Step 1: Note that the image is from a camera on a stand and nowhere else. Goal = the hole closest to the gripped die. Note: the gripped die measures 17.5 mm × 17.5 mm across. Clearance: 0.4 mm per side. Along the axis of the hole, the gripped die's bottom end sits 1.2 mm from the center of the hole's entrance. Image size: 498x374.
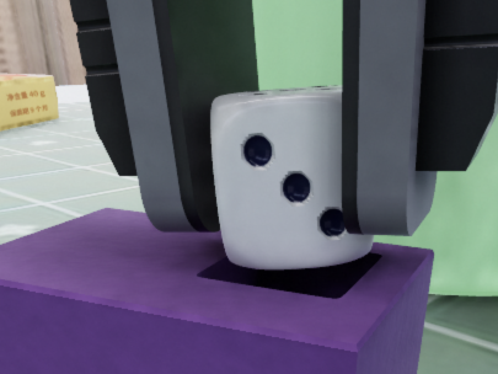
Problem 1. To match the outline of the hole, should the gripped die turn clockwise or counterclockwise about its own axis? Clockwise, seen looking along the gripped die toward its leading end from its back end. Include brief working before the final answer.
Across its leading end, its midline runs from (229, 256) to (368, 246)
Matched to the hole, that would run from (236, 248) to (366, 254)
So it's rolled about 24° counterclockwise
Answer: clockwise
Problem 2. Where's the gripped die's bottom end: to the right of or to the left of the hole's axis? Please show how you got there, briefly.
Leading end at (298, 251), hole at (293, 264)
Gap along the axis ≈ 1.2 mm
Pushed straight in, it lands at (298, 261)
Its miss has a component of 4.8 px right
Scale that way ≈ 7.99 px/mm
Offset = 4.8 / 7.99 = 0.6 mm
Answer: right
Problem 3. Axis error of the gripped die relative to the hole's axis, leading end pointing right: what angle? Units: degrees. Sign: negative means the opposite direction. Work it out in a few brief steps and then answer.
Leading end at (298, 251)
10 mm back along its center line: (294, 164)
If it were straight, that would be at (301, 164)
The difference has a component of 6.8 px left
At about 8.6 px/mm, that's 6.8 / 8.6 = 0.8 mm
Its back end leans asin(0.8 / 10) = 5° that way, so its leading end points right
Answer: 5
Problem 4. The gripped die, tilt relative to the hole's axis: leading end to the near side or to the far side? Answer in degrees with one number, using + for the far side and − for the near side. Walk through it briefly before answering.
Leading end at (298, 251)
10 mm back along its center line: (294, 164)
If it were straight, that would be at (301, 164)
The difference has a component of 0.5 px to the far side
At about 1.55 px/mm, that's 0.5 / 1.55 = 0.3 mm
Its back end leans asin(0.3 / 10) = 2° that way, so its leading end points to the near side
Answer: -2
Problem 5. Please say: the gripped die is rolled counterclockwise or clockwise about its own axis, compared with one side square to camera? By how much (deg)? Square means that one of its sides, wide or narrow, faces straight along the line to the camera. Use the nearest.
counterclockwise, 1°
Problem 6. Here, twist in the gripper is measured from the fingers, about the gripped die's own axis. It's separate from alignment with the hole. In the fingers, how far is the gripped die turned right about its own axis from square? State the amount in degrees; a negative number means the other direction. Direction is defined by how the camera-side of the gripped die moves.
20
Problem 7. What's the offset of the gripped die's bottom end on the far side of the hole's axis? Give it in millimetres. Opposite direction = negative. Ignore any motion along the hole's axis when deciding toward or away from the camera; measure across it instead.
1.4
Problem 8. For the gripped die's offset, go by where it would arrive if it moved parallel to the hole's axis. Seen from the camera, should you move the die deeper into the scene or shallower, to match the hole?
Shallower
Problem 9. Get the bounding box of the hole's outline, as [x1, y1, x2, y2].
[192, 237, 384, 299]
